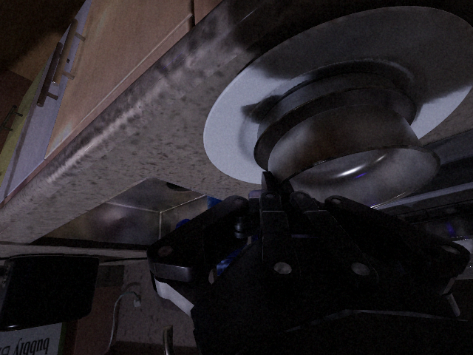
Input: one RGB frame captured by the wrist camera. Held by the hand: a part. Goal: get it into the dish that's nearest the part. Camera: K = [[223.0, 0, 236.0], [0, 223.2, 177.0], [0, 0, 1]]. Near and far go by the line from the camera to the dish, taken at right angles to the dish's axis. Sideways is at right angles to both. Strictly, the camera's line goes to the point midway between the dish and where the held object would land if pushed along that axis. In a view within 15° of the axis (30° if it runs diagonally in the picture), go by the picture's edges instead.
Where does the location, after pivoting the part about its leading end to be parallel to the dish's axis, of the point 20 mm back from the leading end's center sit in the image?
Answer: (336, 168)
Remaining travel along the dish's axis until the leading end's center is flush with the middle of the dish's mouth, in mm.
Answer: 11.1 mm
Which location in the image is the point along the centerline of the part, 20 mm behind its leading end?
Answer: (336, 167)
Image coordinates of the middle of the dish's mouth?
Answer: (327, 145)
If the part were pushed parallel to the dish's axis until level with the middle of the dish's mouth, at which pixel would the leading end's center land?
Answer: (325, 135)
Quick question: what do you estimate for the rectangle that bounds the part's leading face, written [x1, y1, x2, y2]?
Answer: [274, 104, 391, 175]
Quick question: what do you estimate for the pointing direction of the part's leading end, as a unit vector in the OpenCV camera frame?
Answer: [-0.07, -0.87, 0.50]
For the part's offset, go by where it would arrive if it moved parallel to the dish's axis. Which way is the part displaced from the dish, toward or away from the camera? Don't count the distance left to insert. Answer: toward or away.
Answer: toward
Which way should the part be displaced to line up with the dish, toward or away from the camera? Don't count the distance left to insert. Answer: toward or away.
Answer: away
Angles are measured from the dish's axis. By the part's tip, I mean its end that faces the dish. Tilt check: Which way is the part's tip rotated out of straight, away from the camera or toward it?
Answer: The tip is rotated 5° away from the camera.
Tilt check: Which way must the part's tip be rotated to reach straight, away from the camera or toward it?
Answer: The tip must be rotated 5° toward the camera.
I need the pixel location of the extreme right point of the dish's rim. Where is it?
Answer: (411, 117)
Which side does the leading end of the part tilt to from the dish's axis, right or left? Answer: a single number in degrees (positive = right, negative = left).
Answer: -1
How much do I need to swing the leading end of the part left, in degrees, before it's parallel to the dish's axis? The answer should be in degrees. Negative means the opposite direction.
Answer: -1
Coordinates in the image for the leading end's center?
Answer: (329, 147)
